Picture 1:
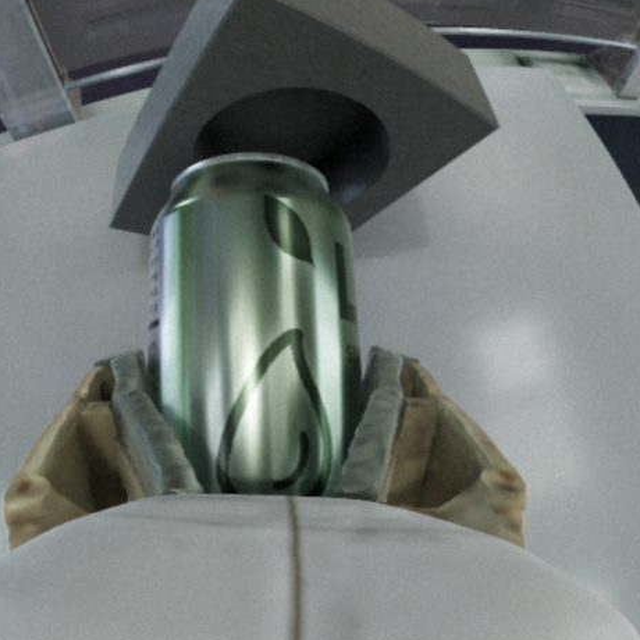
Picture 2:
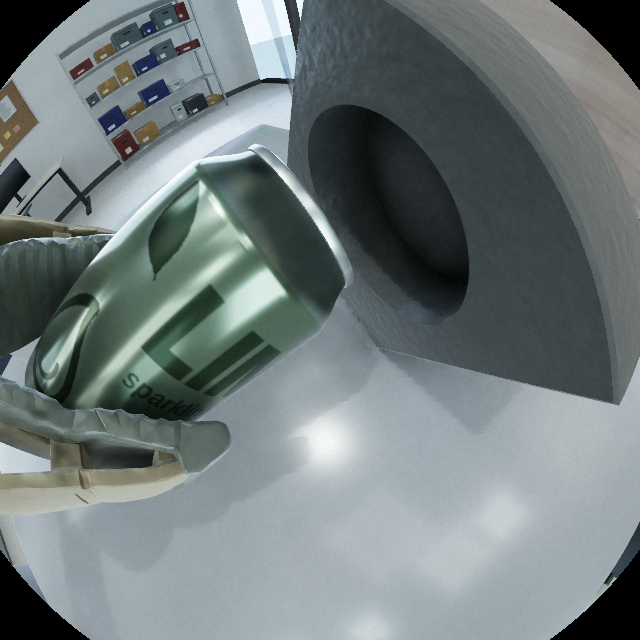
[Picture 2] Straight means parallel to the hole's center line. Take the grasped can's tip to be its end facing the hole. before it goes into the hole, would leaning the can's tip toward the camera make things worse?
yes
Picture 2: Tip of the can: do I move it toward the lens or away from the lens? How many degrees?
Away from the lens, 7°
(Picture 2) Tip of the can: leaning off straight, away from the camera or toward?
Toward
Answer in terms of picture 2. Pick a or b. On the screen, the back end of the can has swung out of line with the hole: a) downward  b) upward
a
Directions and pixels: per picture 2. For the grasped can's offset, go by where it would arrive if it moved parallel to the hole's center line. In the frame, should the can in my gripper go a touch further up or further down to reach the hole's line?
down
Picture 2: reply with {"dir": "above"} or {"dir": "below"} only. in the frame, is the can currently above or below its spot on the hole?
{"dir": "above"}
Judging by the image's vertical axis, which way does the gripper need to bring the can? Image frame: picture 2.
Down
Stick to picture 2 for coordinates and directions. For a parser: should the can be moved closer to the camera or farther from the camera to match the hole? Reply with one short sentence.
It should be moved closer to the camera.
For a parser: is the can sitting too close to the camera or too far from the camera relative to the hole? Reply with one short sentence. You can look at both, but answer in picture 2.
It is too far from the camera.
